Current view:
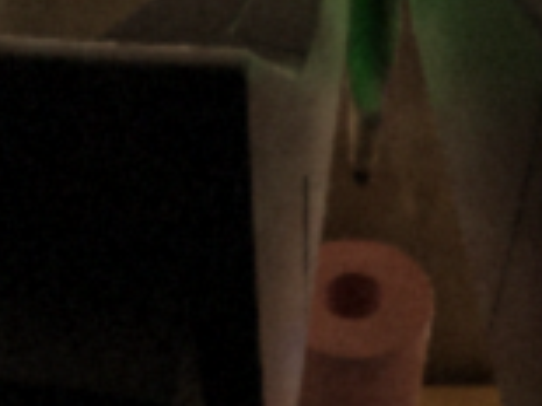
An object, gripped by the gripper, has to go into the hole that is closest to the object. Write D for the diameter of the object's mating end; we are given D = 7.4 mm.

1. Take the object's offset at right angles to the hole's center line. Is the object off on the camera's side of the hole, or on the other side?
the camera's side

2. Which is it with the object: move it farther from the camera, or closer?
Move it farther from the camera, 2 mm.

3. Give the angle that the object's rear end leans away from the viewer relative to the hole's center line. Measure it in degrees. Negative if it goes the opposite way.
1.5

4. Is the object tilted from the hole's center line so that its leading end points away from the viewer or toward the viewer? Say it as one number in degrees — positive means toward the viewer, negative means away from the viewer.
1.5

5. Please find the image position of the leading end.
[362, 179]

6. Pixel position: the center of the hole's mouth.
[353, 295]

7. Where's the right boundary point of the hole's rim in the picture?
[385, 296]

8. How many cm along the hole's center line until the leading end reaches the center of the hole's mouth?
3.2 cm

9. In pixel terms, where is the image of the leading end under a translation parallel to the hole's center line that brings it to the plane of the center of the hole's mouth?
[355, 306]

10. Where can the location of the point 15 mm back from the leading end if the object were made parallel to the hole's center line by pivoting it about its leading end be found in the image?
[365, 103]

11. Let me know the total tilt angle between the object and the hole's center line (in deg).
1.6
